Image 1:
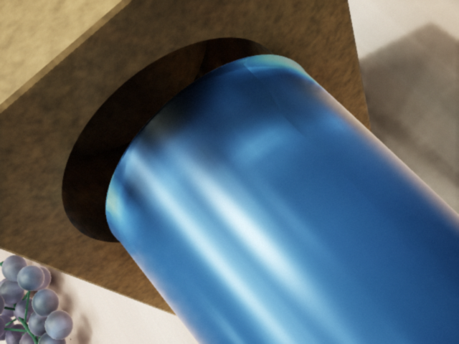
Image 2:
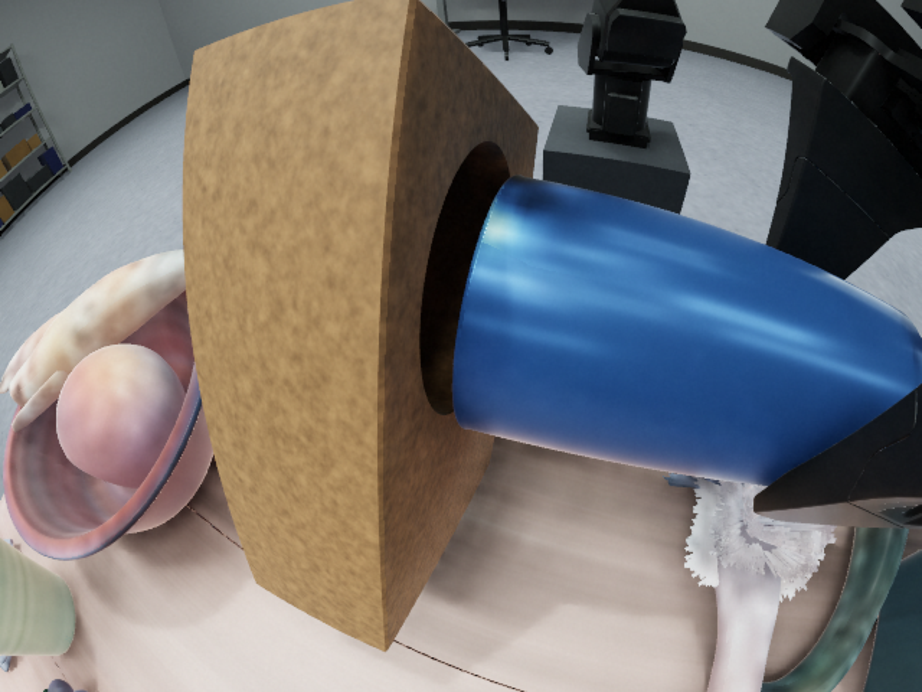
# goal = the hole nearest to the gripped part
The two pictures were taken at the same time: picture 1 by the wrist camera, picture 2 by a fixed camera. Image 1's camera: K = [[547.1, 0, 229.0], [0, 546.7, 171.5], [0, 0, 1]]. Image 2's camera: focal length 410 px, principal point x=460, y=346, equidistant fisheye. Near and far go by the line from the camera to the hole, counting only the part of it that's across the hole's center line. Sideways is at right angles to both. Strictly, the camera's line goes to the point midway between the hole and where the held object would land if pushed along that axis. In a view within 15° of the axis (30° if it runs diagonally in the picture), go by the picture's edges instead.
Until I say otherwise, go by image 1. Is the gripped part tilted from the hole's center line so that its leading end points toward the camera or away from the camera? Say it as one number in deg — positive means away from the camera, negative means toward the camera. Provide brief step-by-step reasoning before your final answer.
If it were straight, the gripped part would be seen about 59° from end-on
It's seen about 60° from end-on
Its back end leans 60 - 59 = 1° away from the camera, so its leading end points toward the camera
So: -1
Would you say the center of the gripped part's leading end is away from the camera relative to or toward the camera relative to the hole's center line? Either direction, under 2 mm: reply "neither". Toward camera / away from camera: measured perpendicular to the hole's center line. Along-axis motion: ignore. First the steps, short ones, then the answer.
Image 1: leading end at x=214, y=158, hole at x=184, y=151
Image 2: leading end at x=496, y=302, hole at x=478, y=280
Let g be the gap along the axis, d the offset away from image 1's camera, and s the offset to the right in image 1
s ≈ 4.2 mm
In image 1 it looks 6.2 mm out along the axis: 0.83 g + 0.56 d - 0.01 s = 6.2
In image 2 it looks 4.5 mm across the axis (down is positive): 0.98 d - 0.22 s = 4.5
Solving: g = 3.8 mm, d = 5.5 mm
So: Away
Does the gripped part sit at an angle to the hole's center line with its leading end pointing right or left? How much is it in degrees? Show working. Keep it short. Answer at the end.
Leading end at x=214, y=158
50 mm back along its center line: x=360, y=318
If it were straight, that would be at x=357, y=319
The difference has a component of 3.5 px right
At about 5.01 px/mm, that's 3.5 / 5.01 = 0.7 mm
Its back end leans asin(0.7 / 50) = 1° that way, so its leading end points left
So: Left, 1 degree
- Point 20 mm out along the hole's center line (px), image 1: x=233, y=208
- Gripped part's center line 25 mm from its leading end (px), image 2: x=601, y=327
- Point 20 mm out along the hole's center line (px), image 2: x=567, y=297
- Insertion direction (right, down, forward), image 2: [-0.94, -0.21, 0.27]
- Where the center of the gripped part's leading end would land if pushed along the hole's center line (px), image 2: x=481, y=299
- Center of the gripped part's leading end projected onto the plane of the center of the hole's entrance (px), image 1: x=206, y=149
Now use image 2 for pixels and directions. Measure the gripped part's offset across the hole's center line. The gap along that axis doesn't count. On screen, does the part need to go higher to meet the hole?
Yes
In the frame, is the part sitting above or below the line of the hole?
Below
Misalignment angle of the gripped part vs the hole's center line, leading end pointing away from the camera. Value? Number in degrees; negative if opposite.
-1
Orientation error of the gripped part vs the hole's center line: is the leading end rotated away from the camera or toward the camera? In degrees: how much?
Toward, 1 degree
